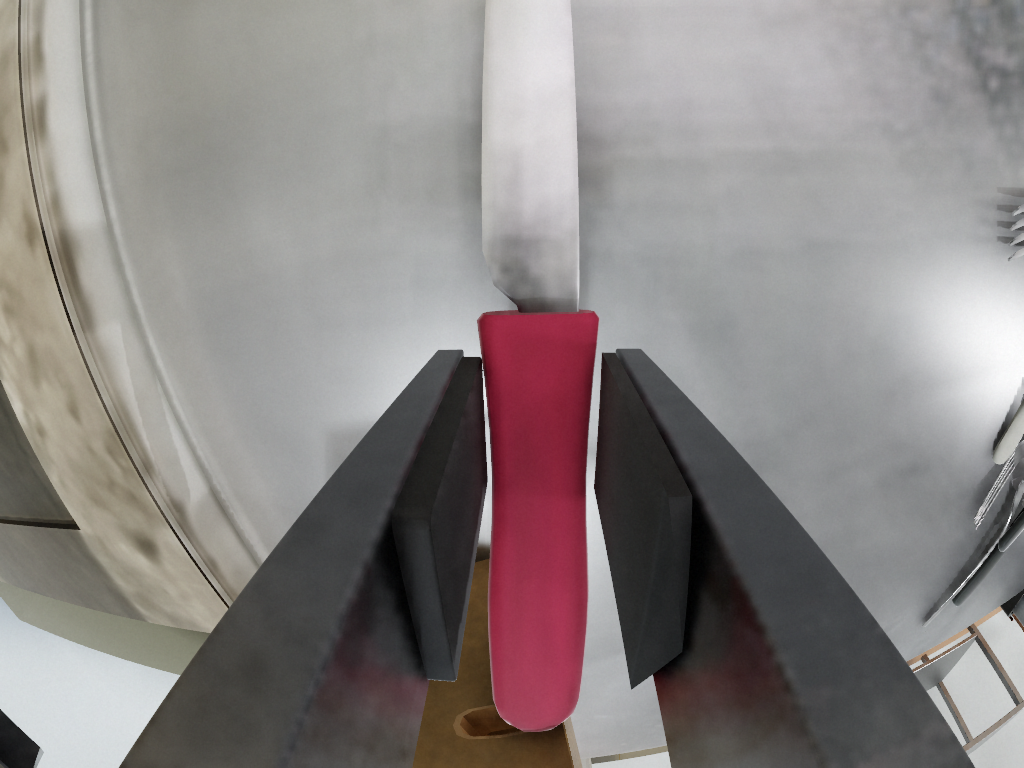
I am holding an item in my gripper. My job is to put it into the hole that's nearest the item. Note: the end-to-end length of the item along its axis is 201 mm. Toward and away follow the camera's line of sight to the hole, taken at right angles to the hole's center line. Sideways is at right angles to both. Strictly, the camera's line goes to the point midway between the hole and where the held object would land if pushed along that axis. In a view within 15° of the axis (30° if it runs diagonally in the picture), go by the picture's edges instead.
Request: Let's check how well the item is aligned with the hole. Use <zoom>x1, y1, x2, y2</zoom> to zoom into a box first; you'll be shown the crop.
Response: <zoom>320, 380, 690, 750</zoom>
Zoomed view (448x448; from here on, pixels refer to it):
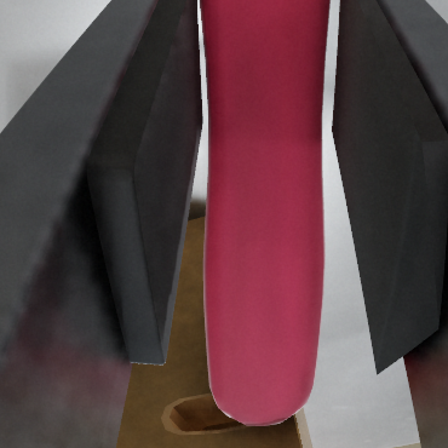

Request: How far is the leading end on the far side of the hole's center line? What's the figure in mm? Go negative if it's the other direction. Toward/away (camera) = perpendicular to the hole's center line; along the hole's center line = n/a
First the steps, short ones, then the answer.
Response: Leading end at [261, 417], hole at [216, 412]
Gap along the axis ≈ 3.5 mm
Pushed straight in, it lands at [265, 423]
Its miss has a component of 35.1 px toward the camera
Scale that way ≈ 3.88 px/mm
Offset = 35.1 / 3.88 = 9.0 mm
Answer: -9.0

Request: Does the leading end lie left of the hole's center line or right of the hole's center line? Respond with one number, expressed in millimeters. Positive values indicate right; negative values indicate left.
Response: +7.1

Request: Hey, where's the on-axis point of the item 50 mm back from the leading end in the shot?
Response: [266, 247]

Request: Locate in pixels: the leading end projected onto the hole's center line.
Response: [212, 406]
